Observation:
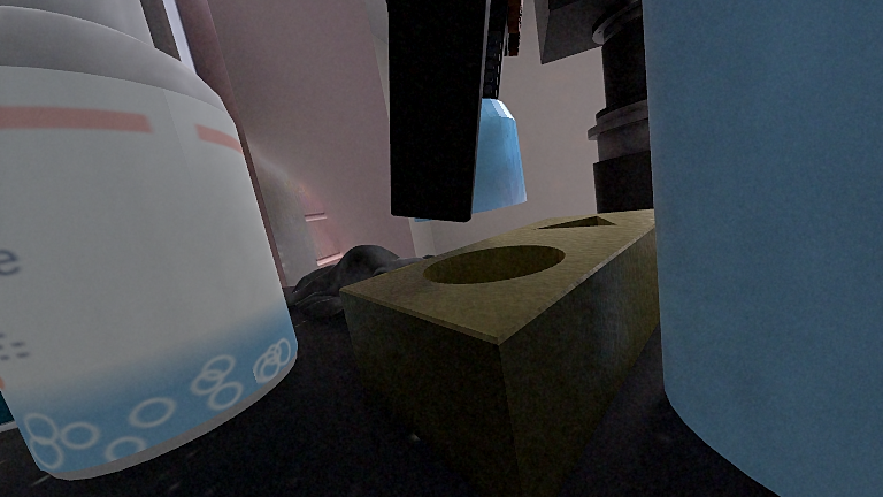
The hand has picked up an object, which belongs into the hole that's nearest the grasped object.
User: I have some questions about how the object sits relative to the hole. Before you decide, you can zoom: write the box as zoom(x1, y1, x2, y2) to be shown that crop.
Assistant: zoom(370, 150, 620, 400)
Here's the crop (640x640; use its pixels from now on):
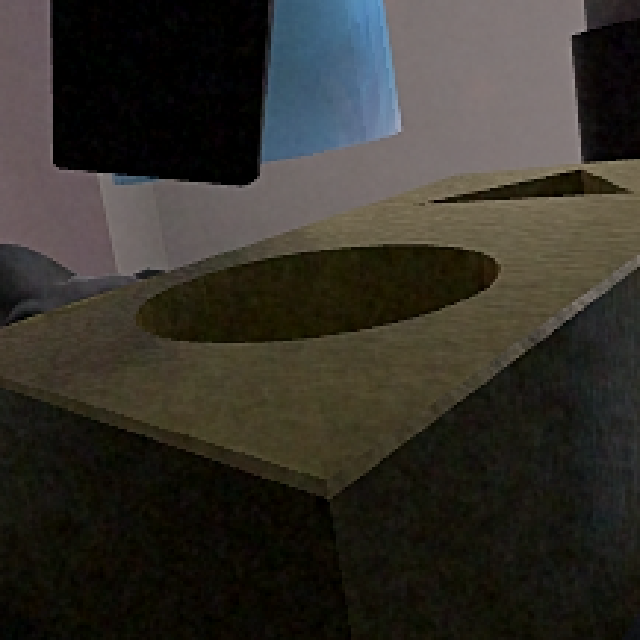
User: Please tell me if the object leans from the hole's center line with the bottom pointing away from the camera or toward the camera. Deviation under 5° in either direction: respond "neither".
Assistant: neither
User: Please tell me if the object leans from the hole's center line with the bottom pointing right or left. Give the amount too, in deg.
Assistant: 0°
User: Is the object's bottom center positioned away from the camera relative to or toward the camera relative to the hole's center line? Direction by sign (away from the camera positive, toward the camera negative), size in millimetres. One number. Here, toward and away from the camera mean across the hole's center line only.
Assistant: 16
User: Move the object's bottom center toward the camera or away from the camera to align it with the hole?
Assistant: toward
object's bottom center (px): (254, 156)
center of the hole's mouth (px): (307, 284)
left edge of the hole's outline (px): (136, 309)
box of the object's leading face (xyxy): [114, 129, 402, 184]
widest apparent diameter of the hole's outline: 368 px
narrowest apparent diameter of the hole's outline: 86 px
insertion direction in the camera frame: [0.18, 0.97, 0.16]
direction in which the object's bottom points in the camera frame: [0.19, 0.97, 0.16]
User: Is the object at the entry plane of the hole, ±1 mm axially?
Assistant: no
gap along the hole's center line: 15 mm
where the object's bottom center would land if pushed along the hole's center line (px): (271, 263)
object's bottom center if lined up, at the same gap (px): (287, 156)
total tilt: 1°
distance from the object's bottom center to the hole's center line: 17 mm
